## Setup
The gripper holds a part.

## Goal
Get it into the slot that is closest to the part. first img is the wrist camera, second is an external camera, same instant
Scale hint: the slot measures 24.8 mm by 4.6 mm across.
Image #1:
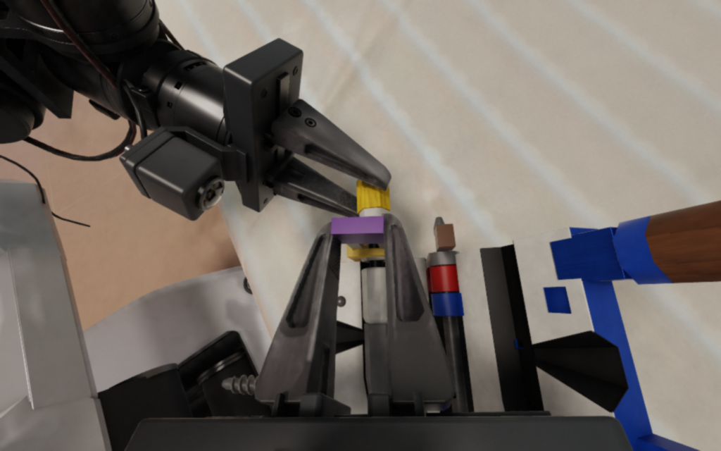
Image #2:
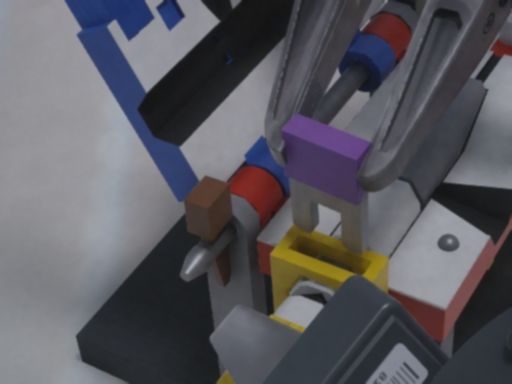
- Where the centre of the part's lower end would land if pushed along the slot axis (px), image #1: (373, 247)
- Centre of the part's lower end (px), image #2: (330, 240)
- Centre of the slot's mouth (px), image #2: (329, 254)
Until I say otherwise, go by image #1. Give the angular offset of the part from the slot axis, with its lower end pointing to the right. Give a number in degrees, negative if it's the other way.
1
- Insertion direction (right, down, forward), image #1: [0.19, 0.24, 0.95]
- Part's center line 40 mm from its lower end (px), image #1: (358, 226)
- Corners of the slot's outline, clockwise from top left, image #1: (352, 240), (392, 237), (393, 247), (352, 250)
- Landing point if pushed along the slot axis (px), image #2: (330, 248)
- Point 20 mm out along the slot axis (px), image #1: (366, 237)
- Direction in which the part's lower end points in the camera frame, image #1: [0.21, 0.30, 0.93]
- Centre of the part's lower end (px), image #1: (373, 247)
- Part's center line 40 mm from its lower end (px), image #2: (325, 142)
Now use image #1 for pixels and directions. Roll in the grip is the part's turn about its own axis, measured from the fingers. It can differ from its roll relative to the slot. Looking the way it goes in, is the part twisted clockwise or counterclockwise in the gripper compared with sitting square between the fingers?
It's twisted clockwise in the gripper.
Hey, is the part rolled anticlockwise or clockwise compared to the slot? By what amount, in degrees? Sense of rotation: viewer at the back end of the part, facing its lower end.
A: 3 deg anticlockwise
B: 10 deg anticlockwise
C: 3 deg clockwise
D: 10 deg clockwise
C
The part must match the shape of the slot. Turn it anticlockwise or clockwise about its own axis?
Anticlockwise
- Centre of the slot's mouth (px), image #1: (372, 244)
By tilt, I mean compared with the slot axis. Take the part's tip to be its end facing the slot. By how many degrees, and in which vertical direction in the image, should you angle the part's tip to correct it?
4° up
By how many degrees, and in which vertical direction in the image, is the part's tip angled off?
4° down
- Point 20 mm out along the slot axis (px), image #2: (328, 205)
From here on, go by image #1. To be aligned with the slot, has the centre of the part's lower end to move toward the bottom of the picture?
No
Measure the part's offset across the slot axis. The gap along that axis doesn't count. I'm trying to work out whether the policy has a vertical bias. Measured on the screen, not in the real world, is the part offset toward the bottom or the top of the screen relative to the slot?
Bottom
